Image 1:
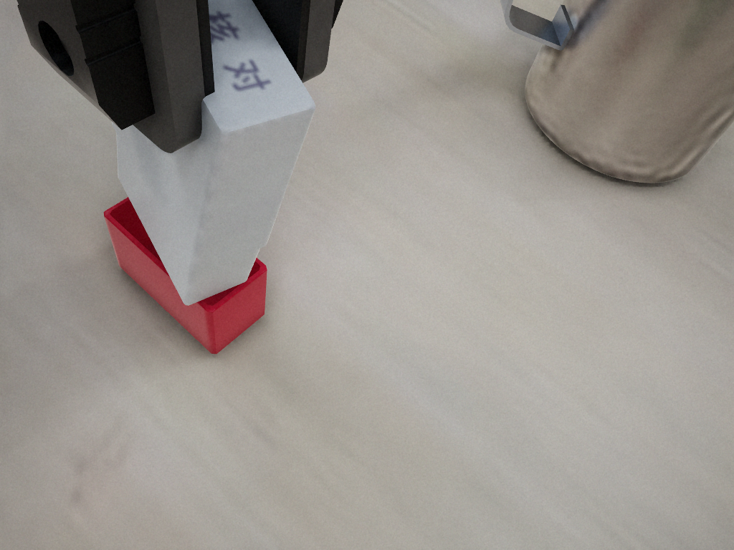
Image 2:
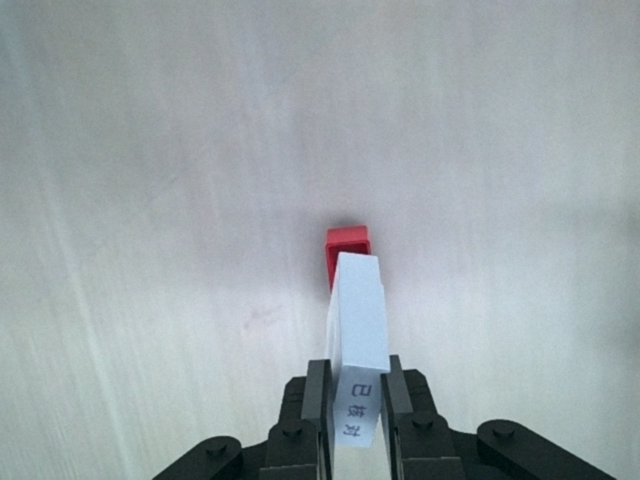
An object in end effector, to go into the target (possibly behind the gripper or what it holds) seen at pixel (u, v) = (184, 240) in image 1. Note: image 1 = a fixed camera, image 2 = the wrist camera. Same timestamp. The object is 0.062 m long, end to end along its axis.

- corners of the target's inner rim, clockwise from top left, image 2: (327, 246), (367, 242), (375, 324), (337, 327)
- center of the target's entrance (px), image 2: (351, 285)
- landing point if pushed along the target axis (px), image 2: (351, 286)
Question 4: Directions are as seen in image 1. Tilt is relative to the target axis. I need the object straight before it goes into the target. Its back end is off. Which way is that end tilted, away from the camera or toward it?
Toward the camera.
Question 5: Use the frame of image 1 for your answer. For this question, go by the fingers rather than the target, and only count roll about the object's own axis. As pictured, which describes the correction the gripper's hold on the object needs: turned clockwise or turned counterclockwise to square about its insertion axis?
It needs to be turned counterclockwise.
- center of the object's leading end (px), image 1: (182, 227)
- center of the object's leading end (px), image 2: (351, 291)
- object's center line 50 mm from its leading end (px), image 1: (205, 79)
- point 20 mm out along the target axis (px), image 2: (352, 305)
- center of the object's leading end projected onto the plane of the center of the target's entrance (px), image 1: (184, 241)
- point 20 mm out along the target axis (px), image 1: (177, 182)
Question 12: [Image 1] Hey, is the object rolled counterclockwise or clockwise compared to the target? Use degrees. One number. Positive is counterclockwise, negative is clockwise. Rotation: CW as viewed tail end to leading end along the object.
-15
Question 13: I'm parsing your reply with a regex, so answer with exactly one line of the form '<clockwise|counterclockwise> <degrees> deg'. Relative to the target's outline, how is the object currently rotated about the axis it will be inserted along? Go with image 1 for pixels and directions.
clockwise 15 deg
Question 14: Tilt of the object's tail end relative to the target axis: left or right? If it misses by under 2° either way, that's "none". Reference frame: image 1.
right
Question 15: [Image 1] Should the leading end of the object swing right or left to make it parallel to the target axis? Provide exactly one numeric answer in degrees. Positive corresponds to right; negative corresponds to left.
+7
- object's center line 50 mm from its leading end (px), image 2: (355, 380)
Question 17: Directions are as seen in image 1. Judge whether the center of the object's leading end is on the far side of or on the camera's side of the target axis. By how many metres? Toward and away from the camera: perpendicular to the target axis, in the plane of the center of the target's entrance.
camera's side, 0.0003 m
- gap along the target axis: 0.0052 m
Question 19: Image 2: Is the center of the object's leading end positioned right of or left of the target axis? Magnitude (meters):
left, 0.0003 m
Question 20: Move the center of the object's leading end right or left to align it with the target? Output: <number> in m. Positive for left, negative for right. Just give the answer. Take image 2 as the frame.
-0.0003
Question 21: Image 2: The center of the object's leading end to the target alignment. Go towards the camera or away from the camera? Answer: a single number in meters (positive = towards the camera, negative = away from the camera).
+0.0002
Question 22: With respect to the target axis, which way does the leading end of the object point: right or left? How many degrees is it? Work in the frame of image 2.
left, 1°
